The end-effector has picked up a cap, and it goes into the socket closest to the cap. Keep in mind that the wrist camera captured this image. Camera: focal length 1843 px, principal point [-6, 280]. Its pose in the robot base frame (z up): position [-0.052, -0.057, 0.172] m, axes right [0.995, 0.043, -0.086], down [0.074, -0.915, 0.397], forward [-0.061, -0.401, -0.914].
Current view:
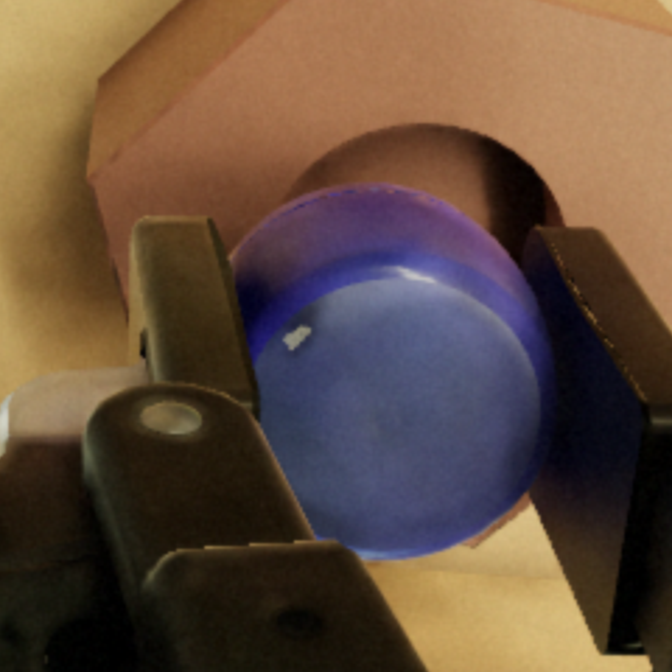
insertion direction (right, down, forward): [0.09, -0.40, 0.91]
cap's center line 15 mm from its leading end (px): [380, 388]
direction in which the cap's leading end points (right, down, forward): [0.08, -0.31, 0.95]

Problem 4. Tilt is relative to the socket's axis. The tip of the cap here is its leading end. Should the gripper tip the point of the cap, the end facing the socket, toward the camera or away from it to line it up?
Toward the camera

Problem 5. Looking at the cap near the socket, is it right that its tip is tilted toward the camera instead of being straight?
No
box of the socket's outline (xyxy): [260, 122, 568, 401]
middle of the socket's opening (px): [413, 267]

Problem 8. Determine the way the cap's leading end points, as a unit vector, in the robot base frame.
[0.00, -0.09, -1.00]

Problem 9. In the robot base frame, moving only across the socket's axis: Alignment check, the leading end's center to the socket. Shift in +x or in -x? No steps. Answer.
+x
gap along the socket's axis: 21.0 mm

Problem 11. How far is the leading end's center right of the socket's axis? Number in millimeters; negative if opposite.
-6.5

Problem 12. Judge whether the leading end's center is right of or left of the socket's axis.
left
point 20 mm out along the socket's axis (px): [439, 349]

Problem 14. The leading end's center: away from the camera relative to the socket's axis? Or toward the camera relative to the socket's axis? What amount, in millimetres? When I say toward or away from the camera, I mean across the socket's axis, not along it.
4.5 mm toward

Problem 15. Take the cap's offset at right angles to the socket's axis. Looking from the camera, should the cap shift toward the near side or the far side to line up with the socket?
Far side
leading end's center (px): [361, 329]
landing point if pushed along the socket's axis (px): [342, 245]

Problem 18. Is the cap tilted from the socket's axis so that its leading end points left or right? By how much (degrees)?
2° left

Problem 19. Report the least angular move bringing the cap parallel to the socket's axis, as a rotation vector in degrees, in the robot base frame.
[5, 0, 0]

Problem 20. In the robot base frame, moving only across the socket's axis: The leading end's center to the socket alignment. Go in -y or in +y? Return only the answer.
-y
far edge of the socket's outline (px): [447, 397]
